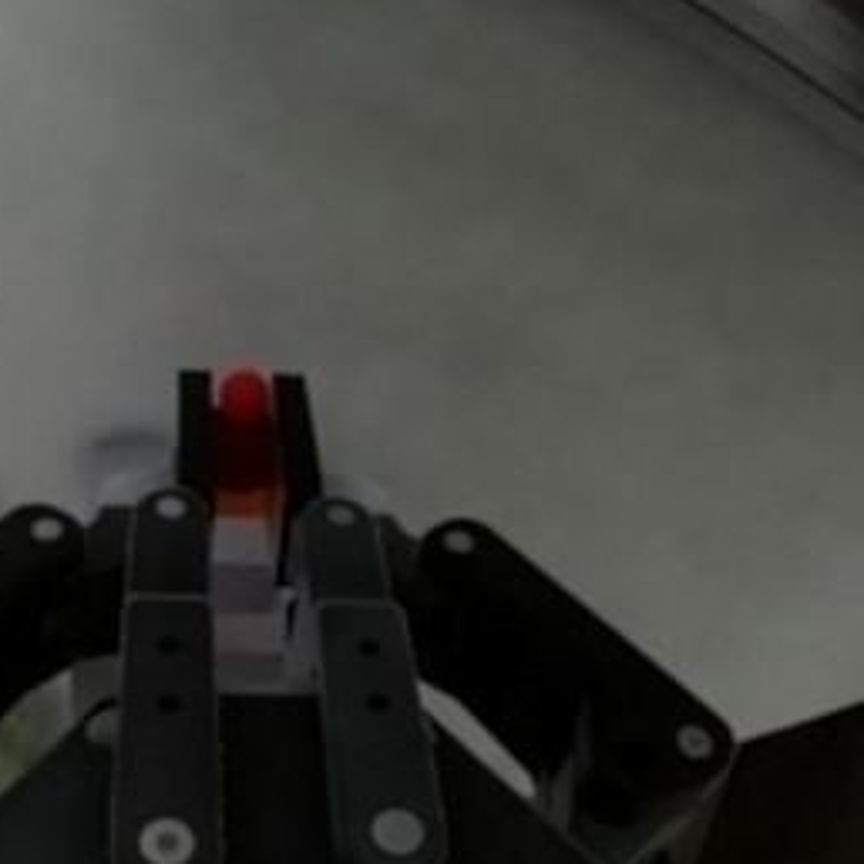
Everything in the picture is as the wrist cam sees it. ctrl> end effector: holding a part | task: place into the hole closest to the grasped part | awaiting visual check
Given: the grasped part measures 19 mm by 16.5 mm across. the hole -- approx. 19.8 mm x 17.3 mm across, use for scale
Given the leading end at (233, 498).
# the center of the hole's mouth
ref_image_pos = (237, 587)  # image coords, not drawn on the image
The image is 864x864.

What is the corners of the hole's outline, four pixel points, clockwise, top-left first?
(191, 561), (278, 564), (286, 614), (193, 613)

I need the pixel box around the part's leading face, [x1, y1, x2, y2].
[188, 472, 280, 524]

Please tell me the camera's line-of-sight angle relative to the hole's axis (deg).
50°

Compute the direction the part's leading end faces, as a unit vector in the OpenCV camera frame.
[-0.07, 0.82, 0.57]

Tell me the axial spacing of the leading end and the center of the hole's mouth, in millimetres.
23.7 mm

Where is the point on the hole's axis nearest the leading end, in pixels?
(247, 499)

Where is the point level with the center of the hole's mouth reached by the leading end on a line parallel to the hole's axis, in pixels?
(224, 585)

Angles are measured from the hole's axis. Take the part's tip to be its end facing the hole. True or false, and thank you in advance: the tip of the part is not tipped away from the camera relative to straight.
False

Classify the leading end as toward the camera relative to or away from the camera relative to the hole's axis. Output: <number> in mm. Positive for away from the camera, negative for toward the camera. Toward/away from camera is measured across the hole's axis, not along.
0.2

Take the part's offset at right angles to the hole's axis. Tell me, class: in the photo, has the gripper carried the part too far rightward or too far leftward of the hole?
It has carried it too far leftward.

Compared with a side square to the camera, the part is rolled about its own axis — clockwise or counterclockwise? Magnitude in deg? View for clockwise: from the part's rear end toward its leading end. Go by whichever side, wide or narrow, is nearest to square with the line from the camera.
Counterclockwise, 7°

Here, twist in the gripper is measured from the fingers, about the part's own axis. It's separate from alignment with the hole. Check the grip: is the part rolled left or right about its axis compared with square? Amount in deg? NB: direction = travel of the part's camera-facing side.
Right, 2°
